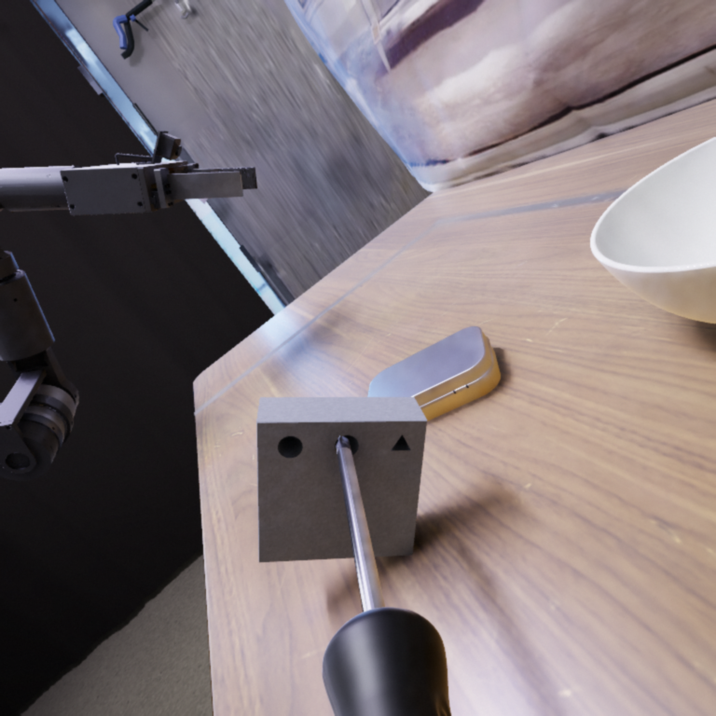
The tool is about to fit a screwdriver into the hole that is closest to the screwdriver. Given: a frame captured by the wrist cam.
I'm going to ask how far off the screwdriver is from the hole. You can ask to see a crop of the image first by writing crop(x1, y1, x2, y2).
crop(280, 380, 380, 480)
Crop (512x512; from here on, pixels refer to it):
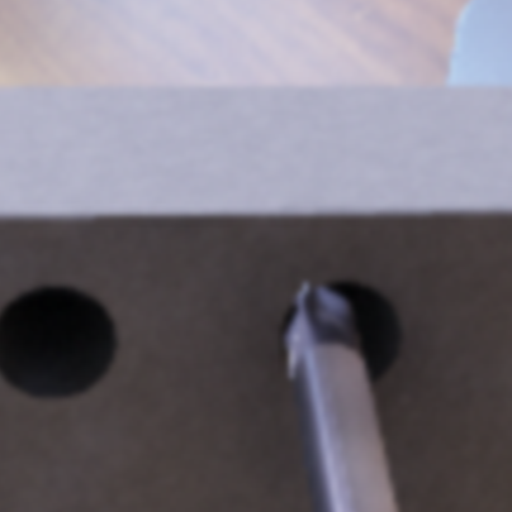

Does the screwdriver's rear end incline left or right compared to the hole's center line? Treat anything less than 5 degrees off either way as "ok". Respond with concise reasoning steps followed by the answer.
Leading end at (313,292)
20 mm back along its center line: (335,415)
If it were straight, that would be at (337,417)
The difference has a component of 1.8 px left
At about 12.85 px/mm, that's 1.8 / 12.85 = 0.1 mm
Its rear end leans asin(0.1 / 20) = 0° that way
So: ok

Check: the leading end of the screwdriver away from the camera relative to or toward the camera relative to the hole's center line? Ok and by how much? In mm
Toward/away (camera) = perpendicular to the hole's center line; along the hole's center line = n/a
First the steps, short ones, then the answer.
Leading end at (313,292), hole at (340,338)
Gap along the axis ≈ 5.0 mm
Pushed straight in, it lands at (307,265)
Its miss has a component of 78.3 px toward the camera
Scale that way ≈ 10.13 px/mm
Offset = 78.3 / 10.13 = 7.7 mm
So: toward, 7.7 mm

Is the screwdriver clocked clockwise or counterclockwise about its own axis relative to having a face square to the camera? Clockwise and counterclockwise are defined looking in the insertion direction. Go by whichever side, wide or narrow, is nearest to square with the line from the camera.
clockwise

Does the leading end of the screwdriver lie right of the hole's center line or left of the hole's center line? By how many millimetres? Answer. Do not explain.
left, 1.5 mm

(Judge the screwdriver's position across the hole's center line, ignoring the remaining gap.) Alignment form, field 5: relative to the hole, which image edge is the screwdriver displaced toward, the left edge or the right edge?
Left edge
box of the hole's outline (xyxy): [278, 282, 402, 392]
